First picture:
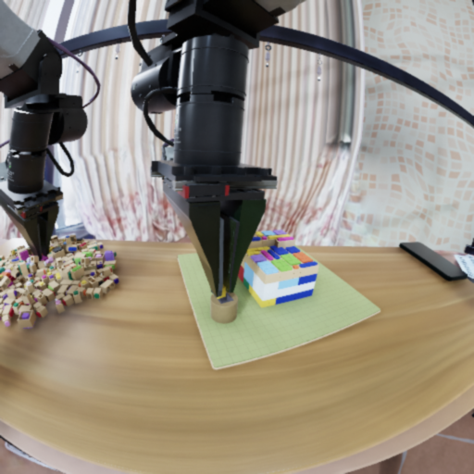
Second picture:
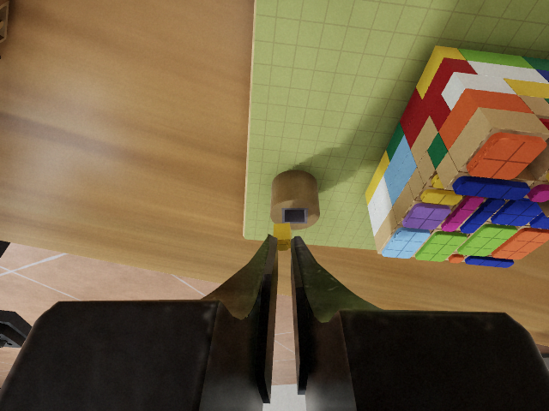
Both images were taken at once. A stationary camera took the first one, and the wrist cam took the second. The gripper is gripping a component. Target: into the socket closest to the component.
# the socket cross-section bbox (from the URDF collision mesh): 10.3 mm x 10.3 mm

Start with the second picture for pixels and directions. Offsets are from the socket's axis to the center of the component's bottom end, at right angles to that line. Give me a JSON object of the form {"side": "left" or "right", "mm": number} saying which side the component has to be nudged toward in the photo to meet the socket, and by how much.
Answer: {"side": "right", "mm": 6.0}

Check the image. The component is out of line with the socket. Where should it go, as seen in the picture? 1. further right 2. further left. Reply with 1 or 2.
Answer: 1

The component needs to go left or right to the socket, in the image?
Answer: Right

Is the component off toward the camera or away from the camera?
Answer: away from the camera

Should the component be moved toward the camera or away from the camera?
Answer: toward the camera

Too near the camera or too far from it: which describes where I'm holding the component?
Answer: Too far from it.
